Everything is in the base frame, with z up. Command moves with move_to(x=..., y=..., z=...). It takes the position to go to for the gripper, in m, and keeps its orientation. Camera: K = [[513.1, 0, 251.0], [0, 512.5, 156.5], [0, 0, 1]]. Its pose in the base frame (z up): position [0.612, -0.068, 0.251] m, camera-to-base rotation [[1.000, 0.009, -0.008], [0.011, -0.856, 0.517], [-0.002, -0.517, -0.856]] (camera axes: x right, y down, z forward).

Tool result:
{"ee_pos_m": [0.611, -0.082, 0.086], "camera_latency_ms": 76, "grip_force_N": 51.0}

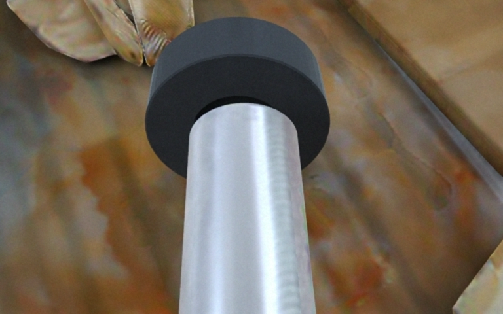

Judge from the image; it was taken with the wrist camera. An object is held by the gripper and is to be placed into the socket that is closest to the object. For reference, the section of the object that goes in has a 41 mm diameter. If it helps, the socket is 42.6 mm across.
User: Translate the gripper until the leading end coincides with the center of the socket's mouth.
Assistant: move_to(x=0.607, y=-0.056, z=0.052)
